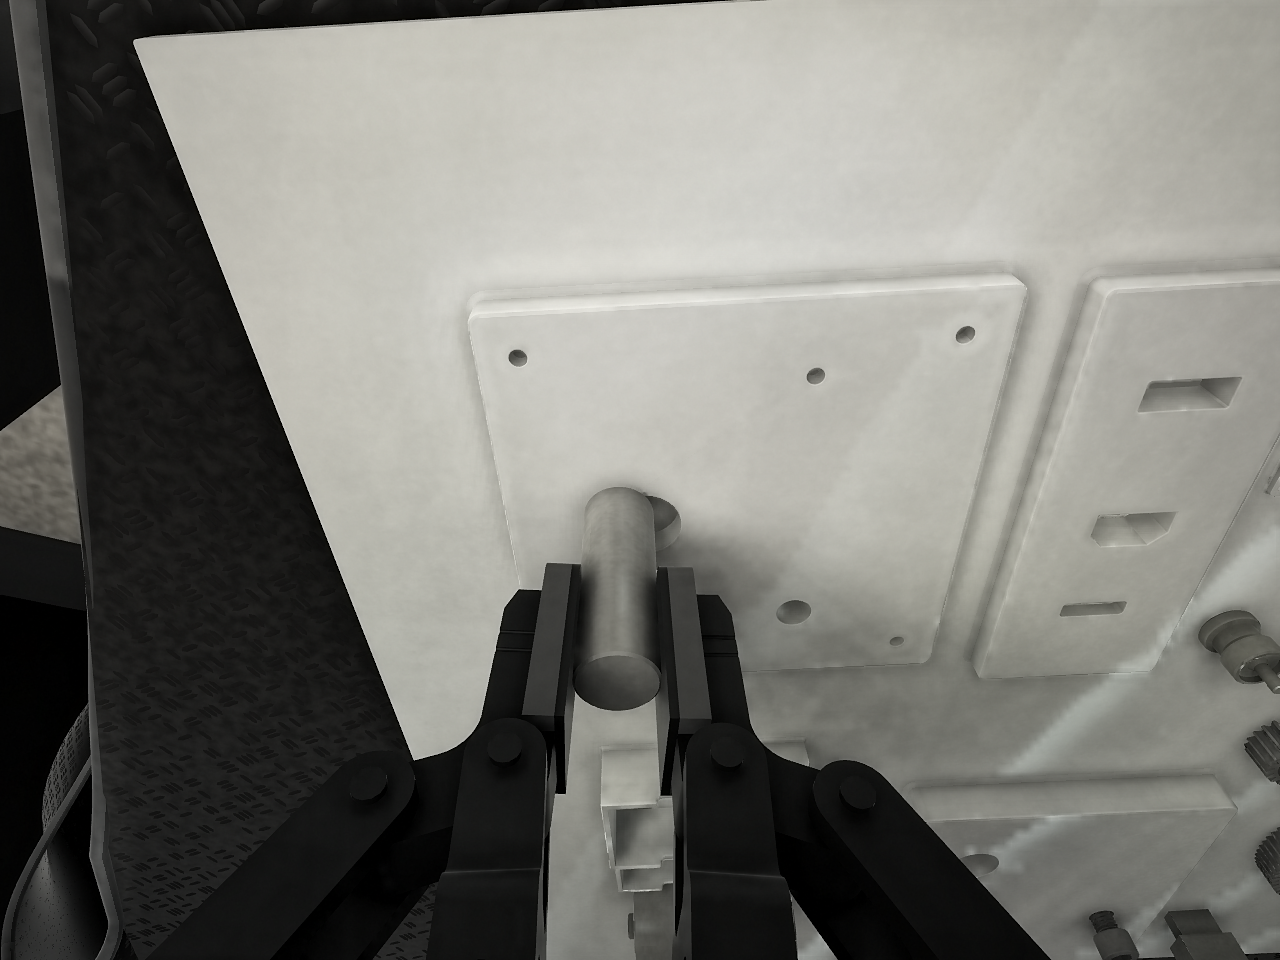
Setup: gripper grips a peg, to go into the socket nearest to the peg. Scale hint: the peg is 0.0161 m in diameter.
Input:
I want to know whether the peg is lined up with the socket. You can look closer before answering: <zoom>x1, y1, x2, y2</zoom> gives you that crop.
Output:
<zoom>470, 360, 840, 730</zoom>
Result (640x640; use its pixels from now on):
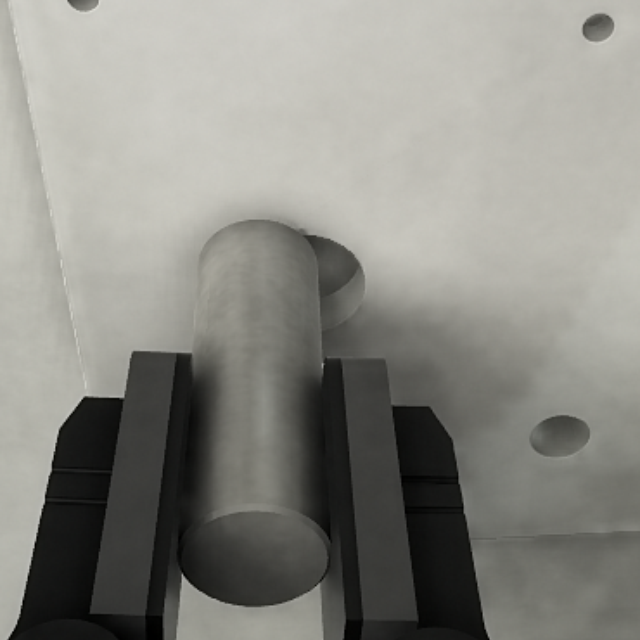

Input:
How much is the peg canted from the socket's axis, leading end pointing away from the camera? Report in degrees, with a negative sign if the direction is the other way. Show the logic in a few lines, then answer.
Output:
If it were straight, the peg would be seen about 38° from end-on
It's seen about 38° from end-on
Its back end leans 38 - 38 = 0°
Final answer: 0

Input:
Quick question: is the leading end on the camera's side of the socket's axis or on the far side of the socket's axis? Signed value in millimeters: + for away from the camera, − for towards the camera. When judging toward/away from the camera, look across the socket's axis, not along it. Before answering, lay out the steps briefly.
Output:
Leading end at [257, 265], socket at [302, 286]
Gap along the axis ≈ 0.9 mm
Pushed straight in, it lands at [257, 261]
Its miss has a component of 25.1 px towards the camera
Scale that way ≈ 5.72 px/mm
Offset = 25.1 / 5.72 = 4.4 mm
Final answer: -4.4
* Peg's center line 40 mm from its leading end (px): [255, 490]
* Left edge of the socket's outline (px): [239, 287]
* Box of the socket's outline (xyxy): [239, 236, 364, 333]
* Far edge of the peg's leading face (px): [259, 311]
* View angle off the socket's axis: 39°
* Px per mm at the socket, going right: 7.3
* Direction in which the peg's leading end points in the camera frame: [-0.02, -0.58, 0.82]
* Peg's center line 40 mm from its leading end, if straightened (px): [255, 491]
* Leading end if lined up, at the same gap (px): [302, 290]
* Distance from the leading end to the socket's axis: 7.5 mm
